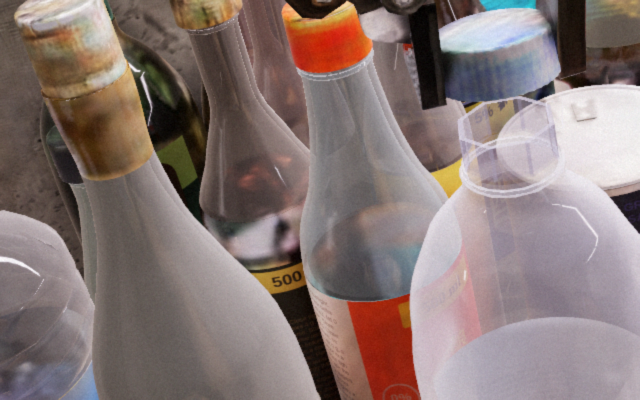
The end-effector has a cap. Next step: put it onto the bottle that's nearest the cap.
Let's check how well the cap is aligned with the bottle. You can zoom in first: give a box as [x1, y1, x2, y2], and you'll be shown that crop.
[370, 0, 600, 230]
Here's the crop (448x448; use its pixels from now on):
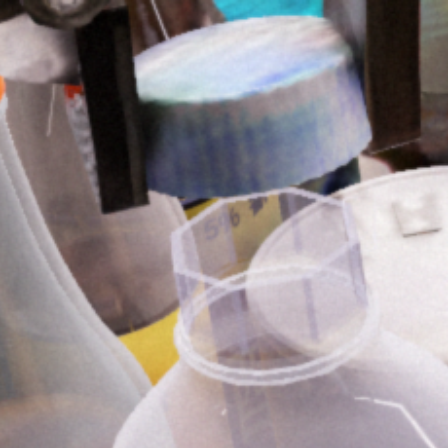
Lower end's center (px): (251, 151)
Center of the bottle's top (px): (263, 237)
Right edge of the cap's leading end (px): (373, 129)
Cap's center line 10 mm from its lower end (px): (240, 83)
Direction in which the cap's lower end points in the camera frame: [0.22, 0.88, 0.42]
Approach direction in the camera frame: [0.23, 0.82, 0.53]
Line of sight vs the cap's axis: 69°
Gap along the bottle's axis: 13.8 mm
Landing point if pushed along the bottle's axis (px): (265, 236)
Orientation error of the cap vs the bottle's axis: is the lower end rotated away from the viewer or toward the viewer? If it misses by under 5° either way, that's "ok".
Toward
